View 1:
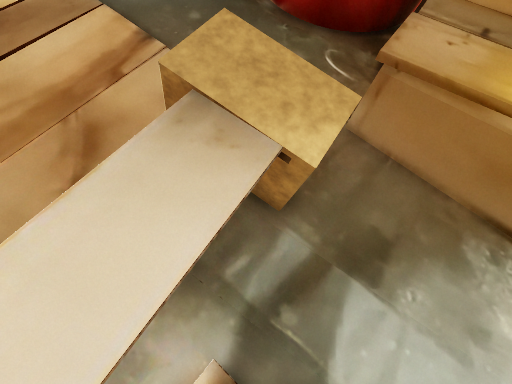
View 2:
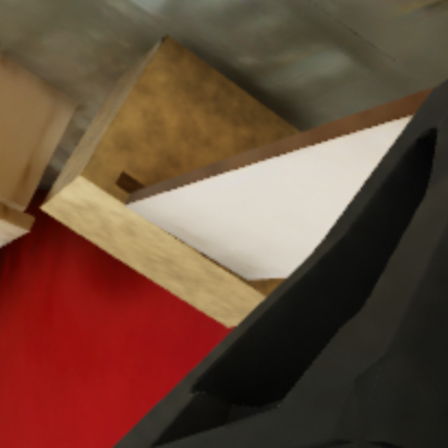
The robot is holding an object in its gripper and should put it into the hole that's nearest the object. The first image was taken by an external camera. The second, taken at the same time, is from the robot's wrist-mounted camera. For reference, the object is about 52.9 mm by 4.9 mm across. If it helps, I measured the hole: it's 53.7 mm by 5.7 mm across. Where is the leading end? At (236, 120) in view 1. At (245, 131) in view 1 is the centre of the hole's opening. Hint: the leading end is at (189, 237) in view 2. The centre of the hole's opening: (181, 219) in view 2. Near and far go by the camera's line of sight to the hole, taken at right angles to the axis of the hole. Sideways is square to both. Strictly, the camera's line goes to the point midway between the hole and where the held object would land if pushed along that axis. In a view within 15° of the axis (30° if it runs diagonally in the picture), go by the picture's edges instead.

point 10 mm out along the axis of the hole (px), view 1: (234, 144)
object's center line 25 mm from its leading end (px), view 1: (206, 151)
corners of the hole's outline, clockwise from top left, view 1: (202, 97), (291, 158), (288, 163), (202, 105)
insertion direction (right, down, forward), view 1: [0.54, -0.73, 0.42]
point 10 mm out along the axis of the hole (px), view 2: (192, 213)
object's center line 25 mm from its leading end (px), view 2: (213, 233)
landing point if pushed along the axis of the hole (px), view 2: (189, 238)
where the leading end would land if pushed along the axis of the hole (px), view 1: (237, 119)
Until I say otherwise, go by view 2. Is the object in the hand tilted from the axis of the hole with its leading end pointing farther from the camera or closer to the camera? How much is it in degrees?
7° farther
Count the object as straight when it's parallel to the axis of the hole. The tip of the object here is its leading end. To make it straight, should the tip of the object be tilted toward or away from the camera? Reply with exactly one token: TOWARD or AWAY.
TOWARD
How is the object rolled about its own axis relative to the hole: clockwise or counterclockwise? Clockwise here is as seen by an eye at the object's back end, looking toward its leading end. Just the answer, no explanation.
counterclockwise
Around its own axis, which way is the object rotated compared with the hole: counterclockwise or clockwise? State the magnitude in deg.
2° counterclockwise
